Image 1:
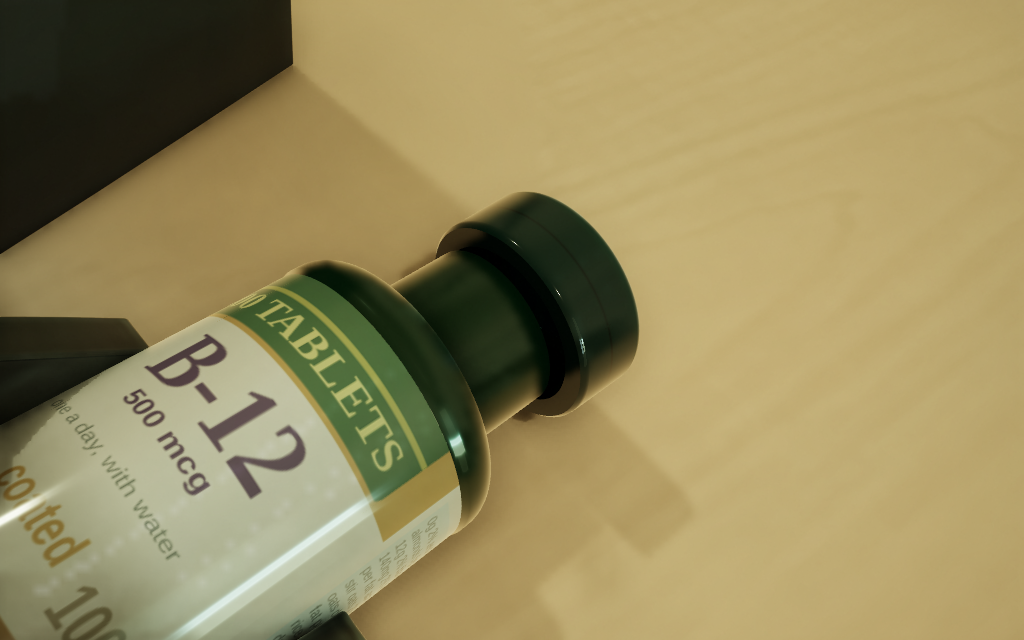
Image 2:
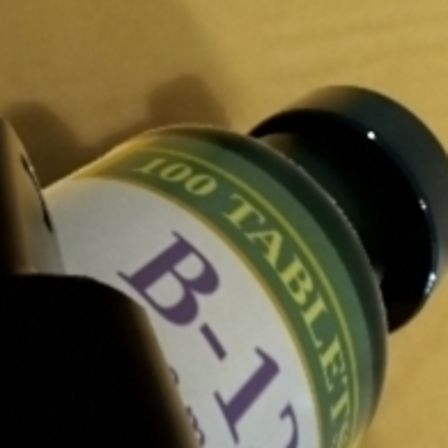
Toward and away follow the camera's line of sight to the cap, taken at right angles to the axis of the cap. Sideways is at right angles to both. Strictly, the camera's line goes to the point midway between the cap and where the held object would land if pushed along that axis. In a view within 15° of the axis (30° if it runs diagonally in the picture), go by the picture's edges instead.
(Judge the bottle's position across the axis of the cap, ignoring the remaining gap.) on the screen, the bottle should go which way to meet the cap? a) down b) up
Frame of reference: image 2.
a
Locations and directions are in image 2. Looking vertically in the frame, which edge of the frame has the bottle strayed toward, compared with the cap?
The top edge
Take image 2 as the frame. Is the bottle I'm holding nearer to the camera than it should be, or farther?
It's farther than it should be.
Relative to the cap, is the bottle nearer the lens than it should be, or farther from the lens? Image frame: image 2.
Farther
